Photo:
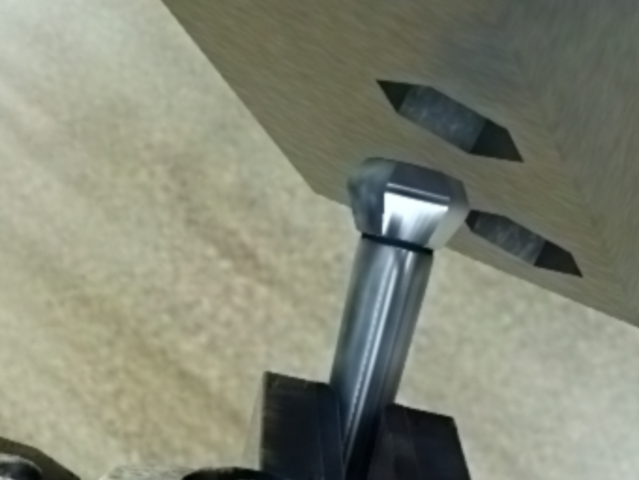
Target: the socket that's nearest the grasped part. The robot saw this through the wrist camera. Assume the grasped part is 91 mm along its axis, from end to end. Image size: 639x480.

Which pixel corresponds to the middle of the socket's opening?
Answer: [450, 121]

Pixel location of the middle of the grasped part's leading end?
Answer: [416, 166]

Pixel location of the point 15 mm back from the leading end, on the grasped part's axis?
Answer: [379, 318]

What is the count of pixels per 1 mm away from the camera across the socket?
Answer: 2.7

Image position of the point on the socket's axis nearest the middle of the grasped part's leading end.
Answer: [418, 181]

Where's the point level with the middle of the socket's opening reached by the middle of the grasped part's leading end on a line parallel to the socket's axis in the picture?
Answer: [448, 105]

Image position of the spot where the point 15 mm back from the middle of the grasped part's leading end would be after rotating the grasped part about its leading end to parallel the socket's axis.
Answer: [344, 302]

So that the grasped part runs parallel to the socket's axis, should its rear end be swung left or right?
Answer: left

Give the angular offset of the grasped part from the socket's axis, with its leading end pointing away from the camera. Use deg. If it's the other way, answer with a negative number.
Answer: -10

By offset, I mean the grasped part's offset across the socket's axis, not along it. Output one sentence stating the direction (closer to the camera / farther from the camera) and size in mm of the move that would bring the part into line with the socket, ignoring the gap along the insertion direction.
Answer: Move it 5 mm farther from the camera.

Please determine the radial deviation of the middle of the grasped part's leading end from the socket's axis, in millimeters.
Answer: 5
